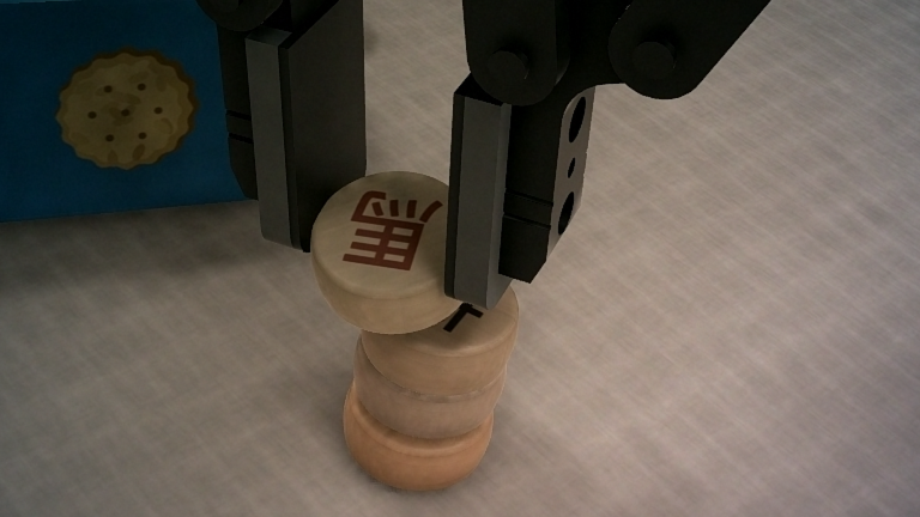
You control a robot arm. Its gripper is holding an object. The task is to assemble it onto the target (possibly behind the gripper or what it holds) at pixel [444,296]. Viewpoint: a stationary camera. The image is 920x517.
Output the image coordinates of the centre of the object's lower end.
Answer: (398, 272)

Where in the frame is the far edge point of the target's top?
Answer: (452, 246)

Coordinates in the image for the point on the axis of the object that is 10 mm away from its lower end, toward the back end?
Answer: (391, 231)

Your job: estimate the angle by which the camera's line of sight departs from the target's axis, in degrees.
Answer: 47.1°

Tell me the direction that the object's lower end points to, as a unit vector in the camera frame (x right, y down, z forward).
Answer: [0.06, 0.61, 0.79]

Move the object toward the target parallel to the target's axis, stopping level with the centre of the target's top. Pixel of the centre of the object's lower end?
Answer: (394, 297)

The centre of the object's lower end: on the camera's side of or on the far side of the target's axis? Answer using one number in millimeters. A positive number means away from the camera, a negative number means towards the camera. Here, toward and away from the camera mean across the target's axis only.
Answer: -2.1

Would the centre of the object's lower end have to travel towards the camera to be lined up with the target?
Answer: No

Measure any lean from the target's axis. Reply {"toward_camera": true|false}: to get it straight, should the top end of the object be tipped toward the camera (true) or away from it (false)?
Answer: {"toward_camera": false}

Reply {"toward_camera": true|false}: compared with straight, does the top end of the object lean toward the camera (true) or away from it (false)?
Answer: {"toward_camera": true}

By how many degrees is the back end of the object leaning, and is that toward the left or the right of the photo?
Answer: 11.0°, toward the left.

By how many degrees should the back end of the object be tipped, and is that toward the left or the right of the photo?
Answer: 11.0°, toward the right.
